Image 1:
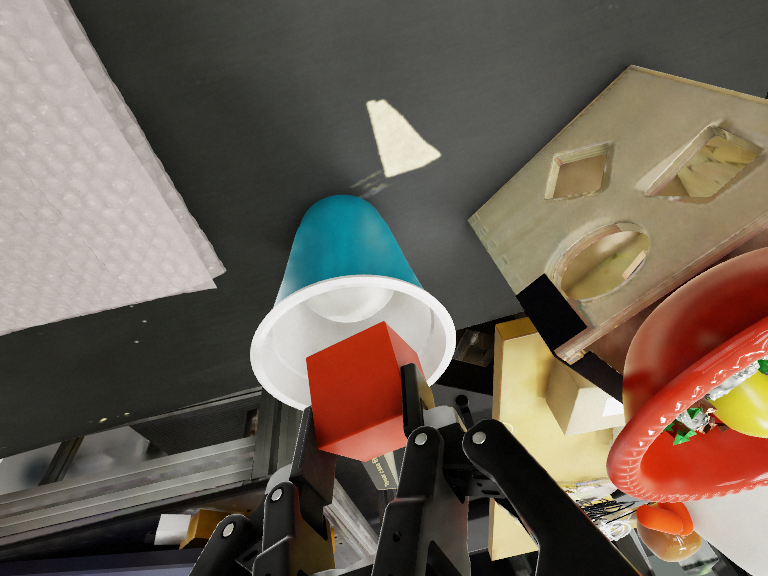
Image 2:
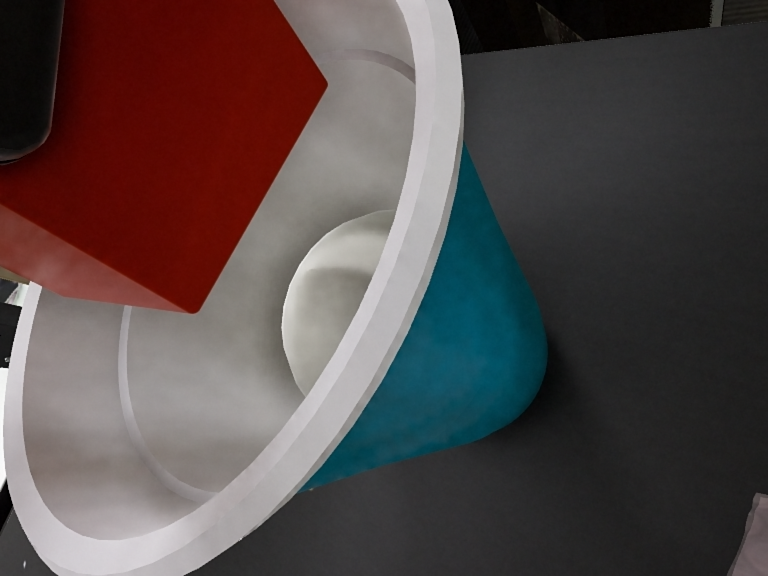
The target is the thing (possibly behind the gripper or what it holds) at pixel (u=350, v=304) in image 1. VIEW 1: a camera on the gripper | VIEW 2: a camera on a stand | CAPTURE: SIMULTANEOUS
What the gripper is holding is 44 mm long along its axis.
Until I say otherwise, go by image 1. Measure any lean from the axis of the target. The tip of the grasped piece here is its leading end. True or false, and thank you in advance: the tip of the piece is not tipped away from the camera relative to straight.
True
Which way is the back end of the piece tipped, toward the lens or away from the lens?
Away from the lens
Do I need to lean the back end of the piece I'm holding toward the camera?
Yes.
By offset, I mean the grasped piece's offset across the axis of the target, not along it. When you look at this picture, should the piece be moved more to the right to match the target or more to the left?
left
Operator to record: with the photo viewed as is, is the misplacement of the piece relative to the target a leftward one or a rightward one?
Rightward
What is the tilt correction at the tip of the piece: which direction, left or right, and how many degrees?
Right, 5.0°
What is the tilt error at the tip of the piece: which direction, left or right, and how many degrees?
Left, 5.0°
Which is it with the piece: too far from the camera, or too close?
Too far from the camera, 4.5 mm.
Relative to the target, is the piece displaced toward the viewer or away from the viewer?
Away from the viewer
